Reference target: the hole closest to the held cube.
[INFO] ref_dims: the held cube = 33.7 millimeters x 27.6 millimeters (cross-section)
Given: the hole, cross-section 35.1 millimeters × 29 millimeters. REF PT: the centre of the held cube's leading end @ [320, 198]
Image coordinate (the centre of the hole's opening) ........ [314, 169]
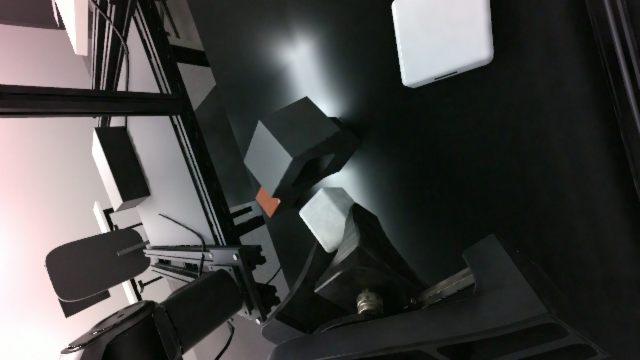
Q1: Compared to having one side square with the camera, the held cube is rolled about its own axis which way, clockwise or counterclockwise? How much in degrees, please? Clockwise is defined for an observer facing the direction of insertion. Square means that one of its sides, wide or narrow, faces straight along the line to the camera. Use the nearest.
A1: counterclockwise, 24°
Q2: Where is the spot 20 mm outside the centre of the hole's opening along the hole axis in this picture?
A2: [331, 188]
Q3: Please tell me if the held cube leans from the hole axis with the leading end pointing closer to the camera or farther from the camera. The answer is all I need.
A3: farther
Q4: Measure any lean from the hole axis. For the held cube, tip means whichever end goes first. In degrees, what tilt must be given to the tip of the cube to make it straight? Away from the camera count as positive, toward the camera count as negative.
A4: -4°
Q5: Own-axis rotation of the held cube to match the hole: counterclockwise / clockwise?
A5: counterclockwise
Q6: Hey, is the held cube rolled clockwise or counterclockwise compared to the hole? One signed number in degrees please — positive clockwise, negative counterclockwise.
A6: 18
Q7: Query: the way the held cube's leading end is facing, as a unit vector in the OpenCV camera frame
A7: [-0.60, -0.72, 0.35]
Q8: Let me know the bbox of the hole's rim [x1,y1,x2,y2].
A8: [290, 152, 336, 187]
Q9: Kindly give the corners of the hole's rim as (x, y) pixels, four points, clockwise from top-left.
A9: [307, 160], [336, 152], [319, 176], [290, 187]
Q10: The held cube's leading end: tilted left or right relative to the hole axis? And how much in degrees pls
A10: right, 1°
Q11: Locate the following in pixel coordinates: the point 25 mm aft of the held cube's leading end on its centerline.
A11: [342, 225]
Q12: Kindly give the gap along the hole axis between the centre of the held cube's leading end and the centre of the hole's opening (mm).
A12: 20.0 mm
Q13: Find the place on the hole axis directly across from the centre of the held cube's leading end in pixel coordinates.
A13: [331, 189]
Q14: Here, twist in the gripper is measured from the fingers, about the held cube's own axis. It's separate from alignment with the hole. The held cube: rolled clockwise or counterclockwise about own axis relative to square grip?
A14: clockwise
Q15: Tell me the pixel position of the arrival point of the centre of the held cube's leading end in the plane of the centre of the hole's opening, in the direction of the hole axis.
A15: [303, 178]
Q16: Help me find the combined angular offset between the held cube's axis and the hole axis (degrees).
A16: 4°
